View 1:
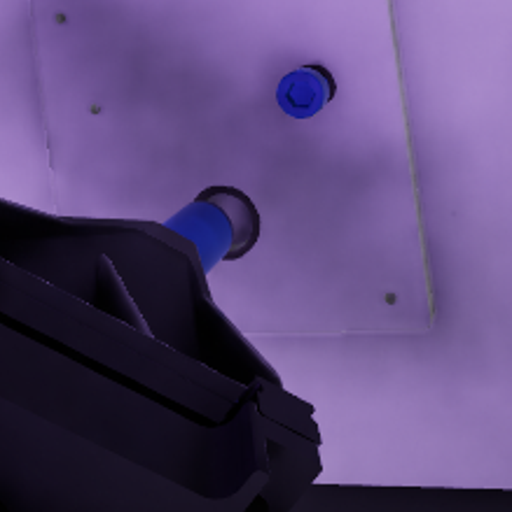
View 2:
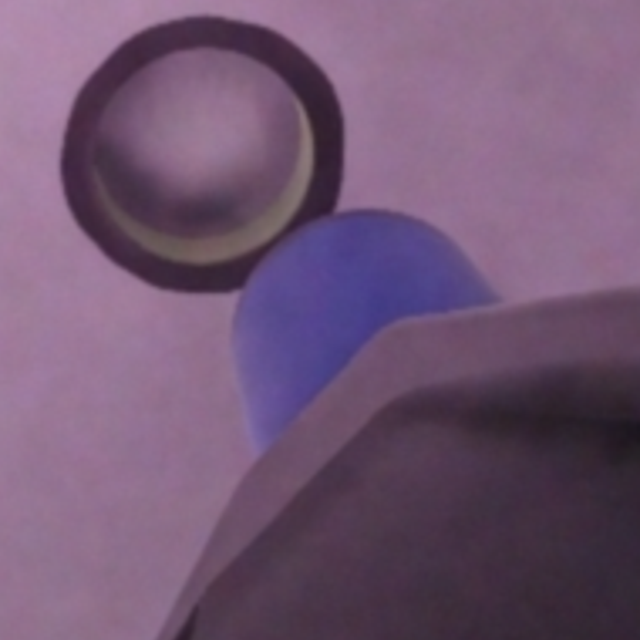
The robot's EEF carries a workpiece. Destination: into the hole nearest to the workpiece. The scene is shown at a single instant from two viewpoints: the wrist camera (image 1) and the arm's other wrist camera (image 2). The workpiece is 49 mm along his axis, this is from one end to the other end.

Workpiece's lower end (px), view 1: (204, 230)
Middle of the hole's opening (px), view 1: (224, 222)
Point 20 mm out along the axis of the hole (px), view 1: (203, 242)
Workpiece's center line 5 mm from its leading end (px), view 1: (198, 236)
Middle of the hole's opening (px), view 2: (204, 157)
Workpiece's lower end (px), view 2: (363, 338)
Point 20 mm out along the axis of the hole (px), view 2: (226, 221)
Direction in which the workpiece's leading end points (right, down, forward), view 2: [-0.12, -0.12, 0.99]
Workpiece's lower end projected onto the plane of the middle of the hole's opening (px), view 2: (296, 207)
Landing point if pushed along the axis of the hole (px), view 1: (238, 200)

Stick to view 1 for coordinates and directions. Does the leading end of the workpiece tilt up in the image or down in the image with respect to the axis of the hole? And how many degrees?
Up, 1°

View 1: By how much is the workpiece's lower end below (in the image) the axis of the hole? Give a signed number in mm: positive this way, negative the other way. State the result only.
-7

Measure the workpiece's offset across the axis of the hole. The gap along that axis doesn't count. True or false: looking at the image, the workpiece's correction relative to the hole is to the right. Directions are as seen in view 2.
False

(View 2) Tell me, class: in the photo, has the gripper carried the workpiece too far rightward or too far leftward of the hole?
It has carried it too far rightward.
